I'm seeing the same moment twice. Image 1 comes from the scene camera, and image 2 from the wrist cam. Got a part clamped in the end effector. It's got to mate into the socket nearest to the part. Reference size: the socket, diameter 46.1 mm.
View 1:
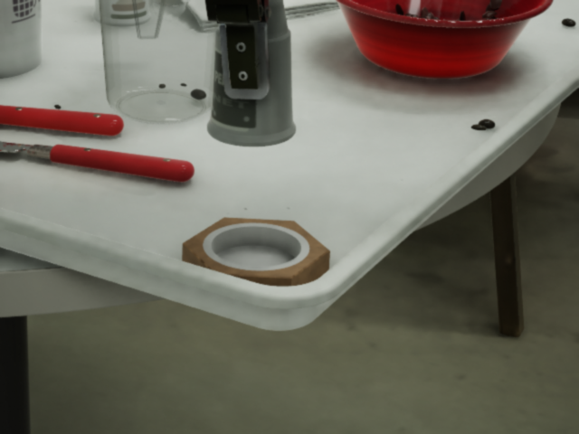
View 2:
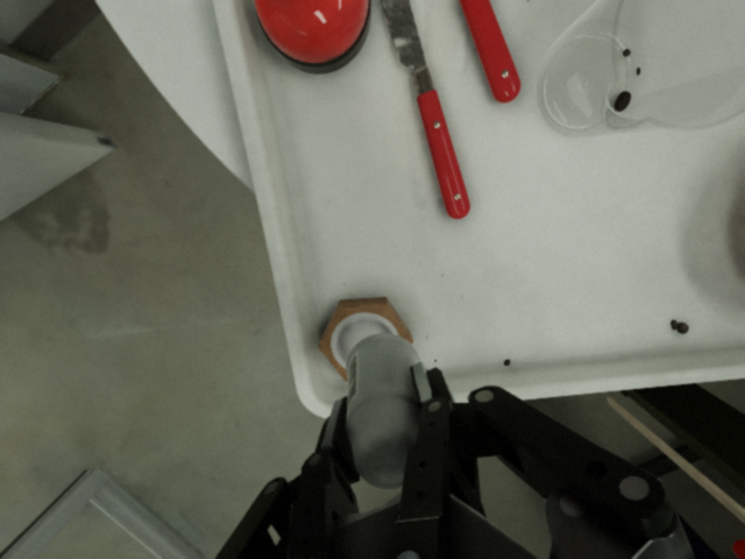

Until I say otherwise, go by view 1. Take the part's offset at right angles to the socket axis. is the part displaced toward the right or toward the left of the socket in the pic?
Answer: toward the left

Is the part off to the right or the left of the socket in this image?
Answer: The left

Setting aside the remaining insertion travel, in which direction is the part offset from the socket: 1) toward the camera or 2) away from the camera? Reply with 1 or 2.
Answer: 2

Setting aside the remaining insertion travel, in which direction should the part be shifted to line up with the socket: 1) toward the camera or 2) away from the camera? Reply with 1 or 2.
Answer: 1

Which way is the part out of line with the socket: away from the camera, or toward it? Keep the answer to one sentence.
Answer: It is out of line away from the camera.
